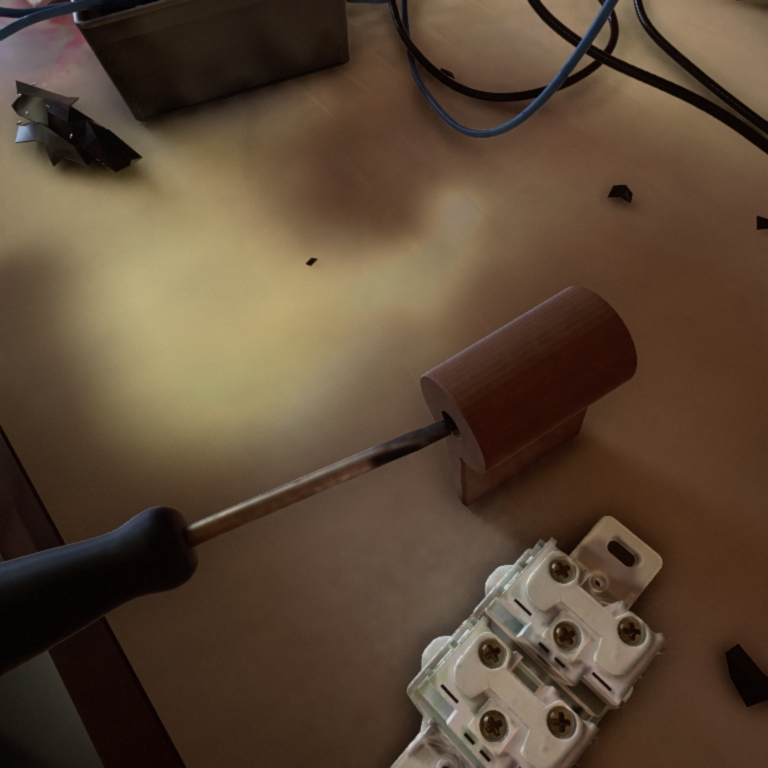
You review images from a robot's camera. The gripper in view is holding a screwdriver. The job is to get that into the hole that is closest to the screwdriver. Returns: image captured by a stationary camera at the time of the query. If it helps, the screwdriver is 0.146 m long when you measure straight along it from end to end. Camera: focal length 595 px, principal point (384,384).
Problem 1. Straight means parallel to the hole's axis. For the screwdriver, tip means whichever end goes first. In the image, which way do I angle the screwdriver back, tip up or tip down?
Tip up

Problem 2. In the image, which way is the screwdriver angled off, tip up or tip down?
Tip down
